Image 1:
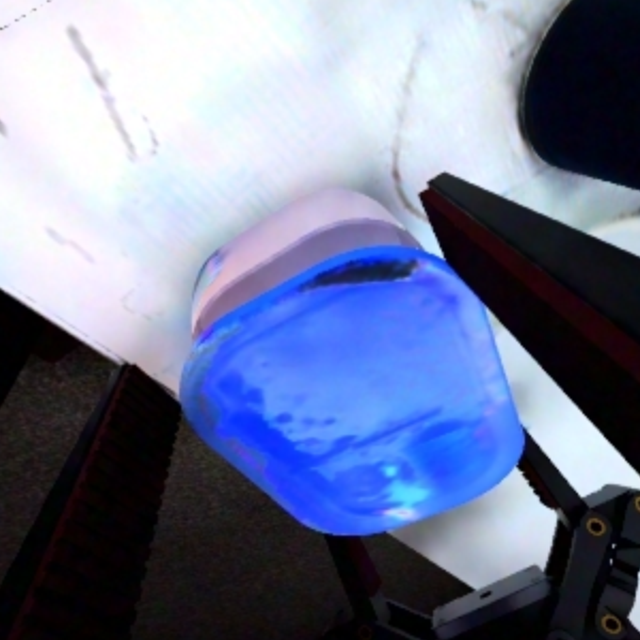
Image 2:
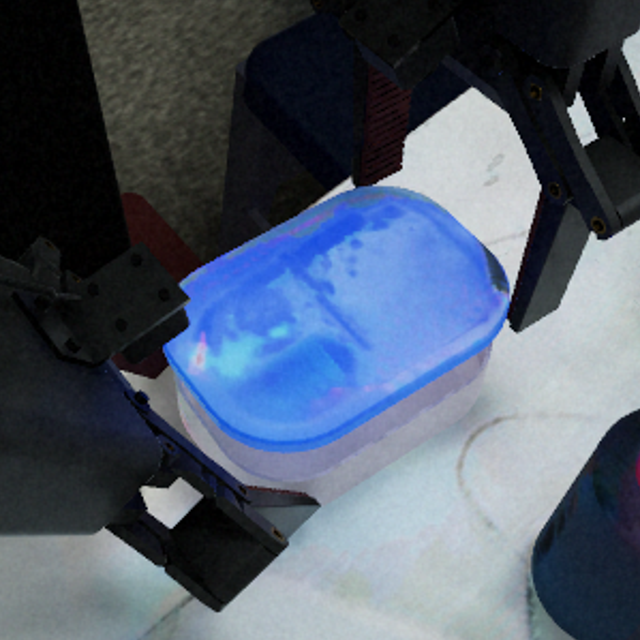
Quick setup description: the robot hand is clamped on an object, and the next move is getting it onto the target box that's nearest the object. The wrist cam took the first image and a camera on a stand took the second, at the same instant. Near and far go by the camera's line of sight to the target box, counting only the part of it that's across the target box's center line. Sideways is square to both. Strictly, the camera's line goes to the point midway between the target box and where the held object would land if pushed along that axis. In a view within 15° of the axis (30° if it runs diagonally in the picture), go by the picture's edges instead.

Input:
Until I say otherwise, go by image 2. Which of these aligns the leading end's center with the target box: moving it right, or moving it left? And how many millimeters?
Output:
Right, 0.3 mm

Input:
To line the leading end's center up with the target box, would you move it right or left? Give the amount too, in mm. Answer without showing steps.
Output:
Right, 0.3 mm

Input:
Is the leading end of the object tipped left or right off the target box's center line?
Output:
Right

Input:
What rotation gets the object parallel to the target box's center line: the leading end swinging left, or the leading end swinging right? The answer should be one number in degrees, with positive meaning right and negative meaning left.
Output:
-3

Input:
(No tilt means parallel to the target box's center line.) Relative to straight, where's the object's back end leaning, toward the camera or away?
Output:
It's leaning away from the camera.

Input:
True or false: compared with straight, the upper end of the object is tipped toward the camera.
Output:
False
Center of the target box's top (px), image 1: x=350, y=379
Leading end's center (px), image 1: x=368, y=424
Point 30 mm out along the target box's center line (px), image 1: x=375, y=435
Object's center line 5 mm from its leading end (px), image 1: x=371, y=435
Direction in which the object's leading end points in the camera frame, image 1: [-0.10, -0.61, 0.79]
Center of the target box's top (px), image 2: x=333, y=346
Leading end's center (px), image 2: x=335, y=312
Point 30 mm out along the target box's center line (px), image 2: x=336, y=307
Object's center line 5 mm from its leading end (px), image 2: x=335, y=305
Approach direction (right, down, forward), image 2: [0.02, 0.48, 0.88]
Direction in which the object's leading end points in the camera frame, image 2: [0.06, 0.55, 0.83]
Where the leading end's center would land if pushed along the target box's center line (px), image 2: x=332, y=345
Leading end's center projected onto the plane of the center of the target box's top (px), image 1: x=348, y=380
